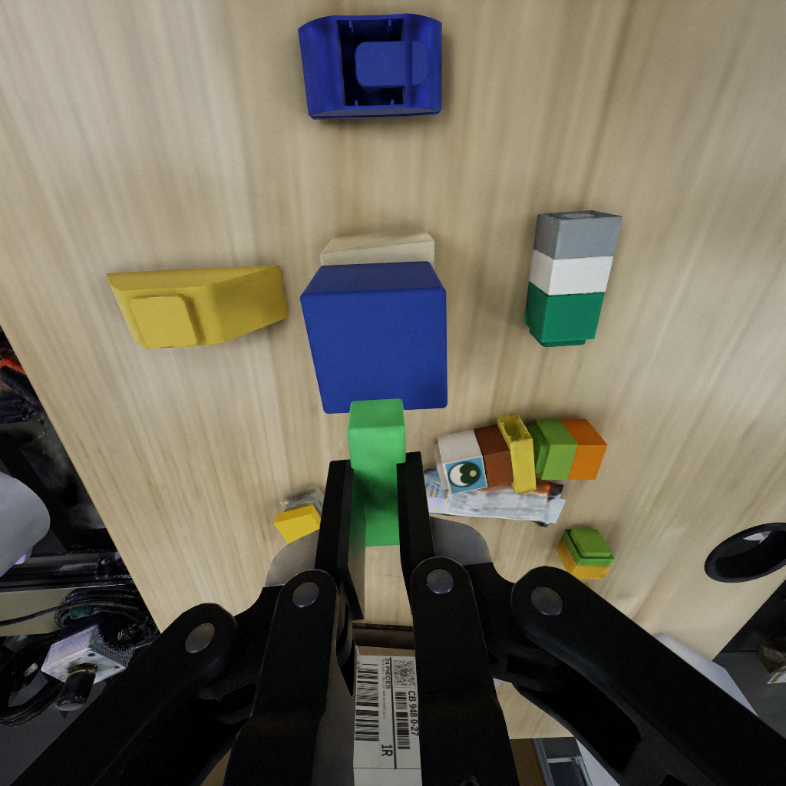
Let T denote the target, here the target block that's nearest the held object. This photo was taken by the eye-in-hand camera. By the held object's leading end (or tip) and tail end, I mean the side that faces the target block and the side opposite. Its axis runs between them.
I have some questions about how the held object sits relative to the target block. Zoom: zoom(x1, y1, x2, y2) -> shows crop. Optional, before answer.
zoom(190, 240, 570, 620)
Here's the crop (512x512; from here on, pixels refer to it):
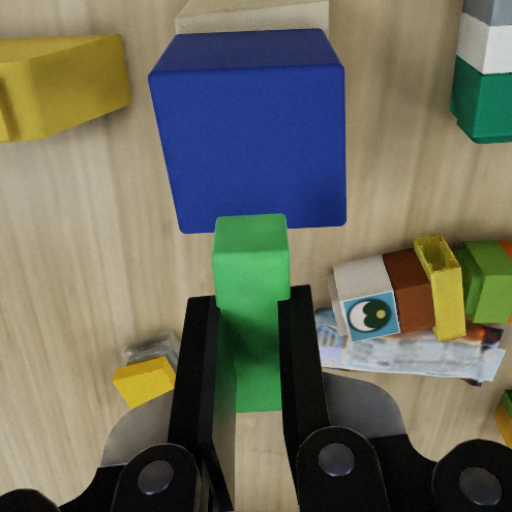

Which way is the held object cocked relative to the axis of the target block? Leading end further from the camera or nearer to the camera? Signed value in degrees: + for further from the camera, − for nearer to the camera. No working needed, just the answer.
0

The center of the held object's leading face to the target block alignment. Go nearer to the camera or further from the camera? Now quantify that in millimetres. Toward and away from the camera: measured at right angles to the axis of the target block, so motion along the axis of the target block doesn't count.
21.6 mm nearer

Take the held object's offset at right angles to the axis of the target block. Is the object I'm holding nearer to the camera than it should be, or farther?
It's farther than it should be.

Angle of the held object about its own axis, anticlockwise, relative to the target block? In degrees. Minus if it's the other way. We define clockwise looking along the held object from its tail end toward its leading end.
-3

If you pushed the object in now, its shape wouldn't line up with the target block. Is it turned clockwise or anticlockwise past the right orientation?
It's turned clockwise past it.

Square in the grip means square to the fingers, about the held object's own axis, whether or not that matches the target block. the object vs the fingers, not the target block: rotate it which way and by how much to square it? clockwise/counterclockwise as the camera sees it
counterclockwise, 5°

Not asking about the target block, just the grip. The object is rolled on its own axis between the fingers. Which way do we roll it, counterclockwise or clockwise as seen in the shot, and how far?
Counterclockwise, 5°
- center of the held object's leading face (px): [255, 297]
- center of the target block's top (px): [255, 158]
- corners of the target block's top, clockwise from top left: [145, 75], [345, 56], [347, 227], [181, 243]
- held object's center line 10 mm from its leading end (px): [256, 326]
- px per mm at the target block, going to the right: 3.5
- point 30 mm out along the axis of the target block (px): [256, 213]
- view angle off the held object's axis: 40°
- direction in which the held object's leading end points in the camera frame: [-0.04, -0.51, 0.86]
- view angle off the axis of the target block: 25°
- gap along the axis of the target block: 34.4 mm
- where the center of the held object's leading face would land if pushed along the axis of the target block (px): [254, 222]
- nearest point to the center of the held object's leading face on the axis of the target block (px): [257, 223]
